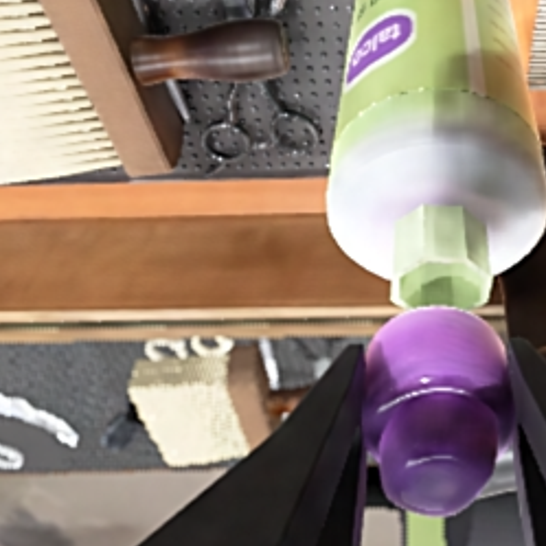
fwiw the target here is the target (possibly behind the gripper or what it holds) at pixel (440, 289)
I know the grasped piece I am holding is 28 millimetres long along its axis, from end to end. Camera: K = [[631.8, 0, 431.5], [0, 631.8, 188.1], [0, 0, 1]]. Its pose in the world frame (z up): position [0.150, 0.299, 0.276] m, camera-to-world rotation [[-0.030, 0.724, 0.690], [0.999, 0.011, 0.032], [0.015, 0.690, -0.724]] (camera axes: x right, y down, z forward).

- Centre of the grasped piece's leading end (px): (435, 360)
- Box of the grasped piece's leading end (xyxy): [365, 303, 505, 412]
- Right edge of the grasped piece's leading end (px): (505, 357)
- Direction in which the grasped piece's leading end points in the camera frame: [-0.03, -0.45, 0.89]
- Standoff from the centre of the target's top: 15.9 mm
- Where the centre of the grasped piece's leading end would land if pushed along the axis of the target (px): (434, 294)
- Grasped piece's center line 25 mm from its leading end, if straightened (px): (438, 492)
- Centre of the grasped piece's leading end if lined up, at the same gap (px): (443, 355)

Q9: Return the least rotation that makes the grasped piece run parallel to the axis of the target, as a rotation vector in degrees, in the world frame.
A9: [1, 17, 0]

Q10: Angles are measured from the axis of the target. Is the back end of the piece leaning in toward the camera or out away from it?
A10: toward

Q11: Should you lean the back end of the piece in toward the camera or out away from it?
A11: away

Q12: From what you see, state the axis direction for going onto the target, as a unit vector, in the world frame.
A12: [0.00, 0.00, -1.00]

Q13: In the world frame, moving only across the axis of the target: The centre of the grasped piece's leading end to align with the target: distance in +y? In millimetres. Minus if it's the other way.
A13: 1.4

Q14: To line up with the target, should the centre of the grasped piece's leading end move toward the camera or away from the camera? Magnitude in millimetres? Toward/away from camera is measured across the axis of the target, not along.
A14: Toward, 1.7 mm

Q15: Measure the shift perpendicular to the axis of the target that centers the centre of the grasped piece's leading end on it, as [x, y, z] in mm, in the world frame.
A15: [-1.7, 1.4, 0.0]

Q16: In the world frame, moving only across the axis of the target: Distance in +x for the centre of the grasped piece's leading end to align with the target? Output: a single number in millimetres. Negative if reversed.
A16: -1.7
